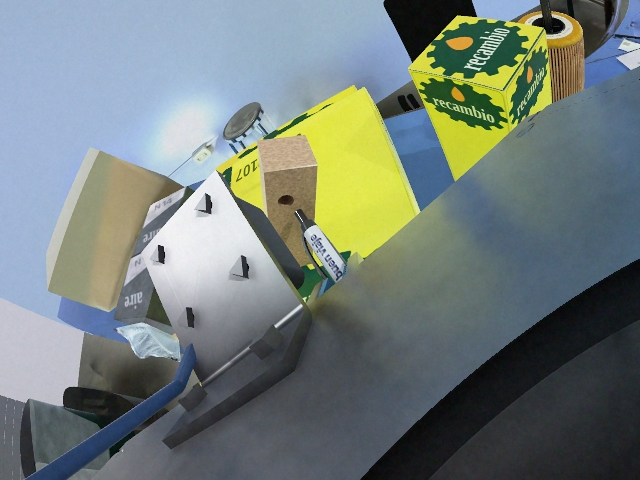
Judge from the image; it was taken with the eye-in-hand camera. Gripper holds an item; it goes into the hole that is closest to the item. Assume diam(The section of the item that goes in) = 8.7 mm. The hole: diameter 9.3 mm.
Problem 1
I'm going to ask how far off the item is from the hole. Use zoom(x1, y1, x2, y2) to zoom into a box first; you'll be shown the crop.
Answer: zoom(240, 160, 340, 260)
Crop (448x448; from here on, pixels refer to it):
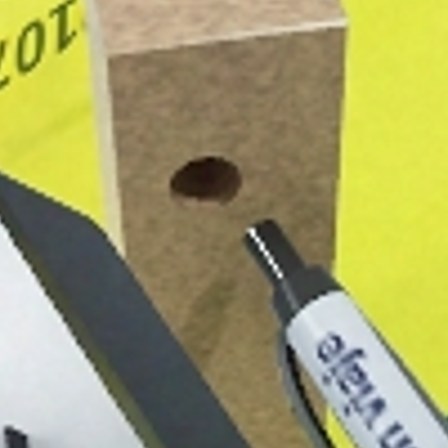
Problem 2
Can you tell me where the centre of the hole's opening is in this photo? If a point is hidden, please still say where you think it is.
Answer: [205, 185]
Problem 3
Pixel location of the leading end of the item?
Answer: [260, 234]
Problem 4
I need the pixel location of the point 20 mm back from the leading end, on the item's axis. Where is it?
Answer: [341, 349]
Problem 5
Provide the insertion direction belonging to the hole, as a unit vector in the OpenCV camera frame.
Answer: [-0.25, -0.75, 0.61]
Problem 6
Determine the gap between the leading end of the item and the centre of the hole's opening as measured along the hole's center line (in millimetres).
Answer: 5
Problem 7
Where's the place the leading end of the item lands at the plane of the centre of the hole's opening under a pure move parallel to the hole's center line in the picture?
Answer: [251, 204]
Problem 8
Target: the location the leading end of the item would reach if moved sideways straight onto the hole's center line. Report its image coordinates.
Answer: [213, 215]
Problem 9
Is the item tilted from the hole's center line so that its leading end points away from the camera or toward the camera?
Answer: Toward
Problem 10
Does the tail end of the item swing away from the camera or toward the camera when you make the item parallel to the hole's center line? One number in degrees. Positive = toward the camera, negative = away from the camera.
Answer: 9
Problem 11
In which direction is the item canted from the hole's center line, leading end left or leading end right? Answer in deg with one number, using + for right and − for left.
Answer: -15
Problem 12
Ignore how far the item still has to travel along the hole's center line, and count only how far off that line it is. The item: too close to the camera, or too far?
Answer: Too far
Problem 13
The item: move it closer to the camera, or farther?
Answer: Closer
